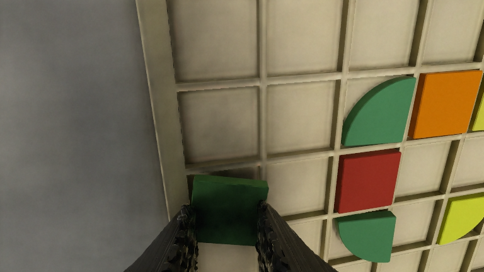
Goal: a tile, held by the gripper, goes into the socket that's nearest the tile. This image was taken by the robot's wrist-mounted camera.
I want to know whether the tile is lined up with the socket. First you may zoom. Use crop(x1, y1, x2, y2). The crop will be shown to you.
crop(130, 100, 290, 260)
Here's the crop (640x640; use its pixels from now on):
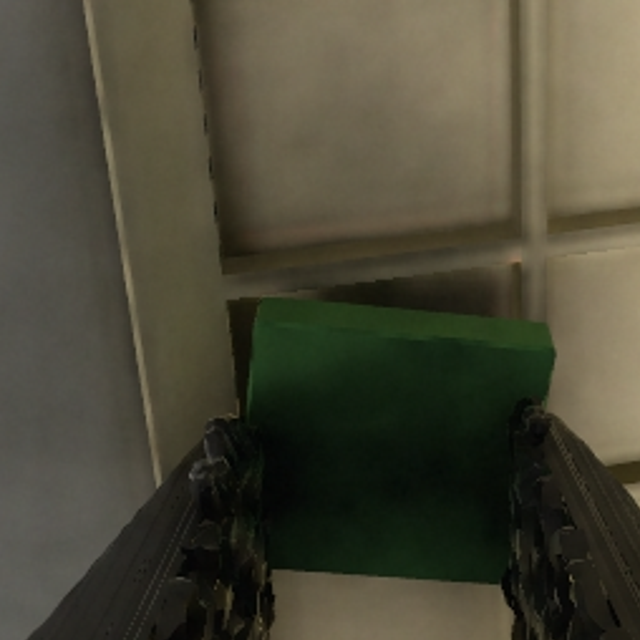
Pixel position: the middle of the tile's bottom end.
(389, 430)
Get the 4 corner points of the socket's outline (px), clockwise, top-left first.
(221, 297), (522, 260), (525, 504), (252, 549)
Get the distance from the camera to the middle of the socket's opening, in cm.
10.3 cm
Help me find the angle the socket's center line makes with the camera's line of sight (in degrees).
34
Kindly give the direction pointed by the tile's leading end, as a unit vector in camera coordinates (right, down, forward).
[-0.06, -0.34, 0.94]
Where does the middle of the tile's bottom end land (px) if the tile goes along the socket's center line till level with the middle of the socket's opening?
(385, 411)
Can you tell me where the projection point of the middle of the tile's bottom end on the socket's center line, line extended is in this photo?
(389, 427)
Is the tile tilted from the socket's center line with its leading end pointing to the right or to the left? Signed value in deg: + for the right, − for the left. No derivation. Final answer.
8
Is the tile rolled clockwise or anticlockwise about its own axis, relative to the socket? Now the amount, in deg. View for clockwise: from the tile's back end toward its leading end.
10 degrees clockwise
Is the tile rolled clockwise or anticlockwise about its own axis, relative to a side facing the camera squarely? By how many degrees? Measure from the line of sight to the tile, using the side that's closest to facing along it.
7 degrees clockwise
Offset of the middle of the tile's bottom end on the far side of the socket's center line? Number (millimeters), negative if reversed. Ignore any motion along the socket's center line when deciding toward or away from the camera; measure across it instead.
0.3
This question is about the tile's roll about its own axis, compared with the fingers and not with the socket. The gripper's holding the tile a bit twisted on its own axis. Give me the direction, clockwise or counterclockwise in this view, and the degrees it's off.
Clockwise, 8°
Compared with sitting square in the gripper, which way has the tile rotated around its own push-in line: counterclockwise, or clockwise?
It has rotated clockwise, by 8 degrees.
